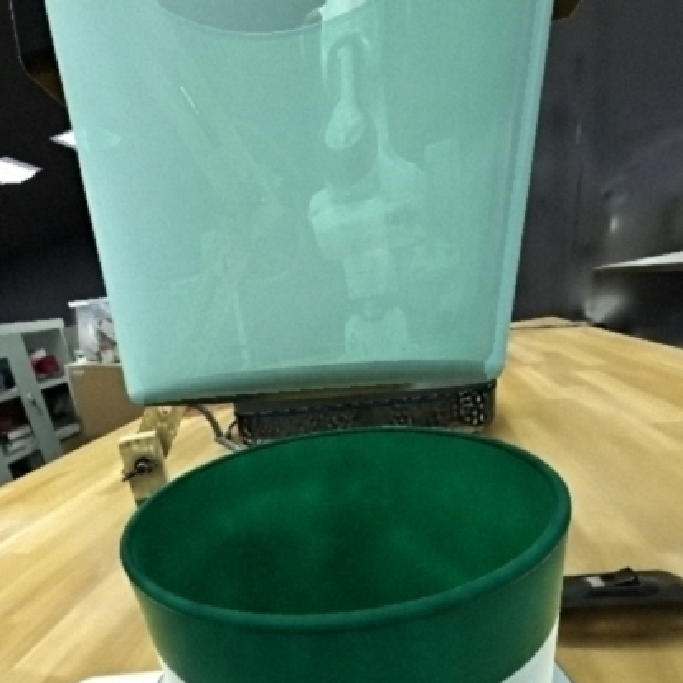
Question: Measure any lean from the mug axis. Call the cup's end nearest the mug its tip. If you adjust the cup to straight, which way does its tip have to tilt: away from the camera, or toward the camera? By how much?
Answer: Away from the camera, 13 degrees
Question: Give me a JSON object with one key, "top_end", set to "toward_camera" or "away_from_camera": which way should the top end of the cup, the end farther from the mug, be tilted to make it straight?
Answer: {"top_end": "toward_camera"}
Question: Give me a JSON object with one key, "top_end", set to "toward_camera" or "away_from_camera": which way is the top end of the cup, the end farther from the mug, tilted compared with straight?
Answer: {"top_end": "away_from_camera"}
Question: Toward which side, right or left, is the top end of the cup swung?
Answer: right
